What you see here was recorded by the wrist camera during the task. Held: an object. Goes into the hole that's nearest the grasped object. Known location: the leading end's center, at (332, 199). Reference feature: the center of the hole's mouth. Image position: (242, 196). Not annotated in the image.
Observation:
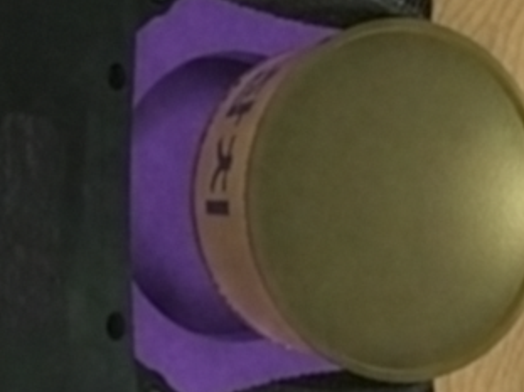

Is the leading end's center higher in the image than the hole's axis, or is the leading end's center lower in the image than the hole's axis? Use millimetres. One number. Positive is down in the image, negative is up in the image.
0

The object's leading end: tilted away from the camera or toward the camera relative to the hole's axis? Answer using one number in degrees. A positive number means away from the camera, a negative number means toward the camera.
5

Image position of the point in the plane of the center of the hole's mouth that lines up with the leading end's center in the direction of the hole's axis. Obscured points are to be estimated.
(269, 197)

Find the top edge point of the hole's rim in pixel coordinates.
(249, 51)

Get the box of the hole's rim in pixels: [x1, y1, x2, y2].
[109, 51, 358, 342]

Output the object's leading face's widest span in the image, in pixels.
308

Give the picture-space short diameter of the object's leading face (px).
266

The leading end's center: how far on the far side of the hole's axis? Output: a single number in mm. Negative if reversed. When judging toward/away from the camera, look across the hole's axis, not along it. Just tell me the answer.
9

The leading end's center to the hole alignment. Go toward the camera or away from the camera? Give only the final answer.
toward

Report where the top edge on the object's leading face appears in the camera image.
(338, 46)

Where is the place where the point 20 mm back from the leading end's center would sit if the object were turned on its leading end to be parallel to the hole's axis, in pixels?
(378, 201)

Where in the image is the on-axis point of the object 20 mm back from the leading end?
(371, 200)
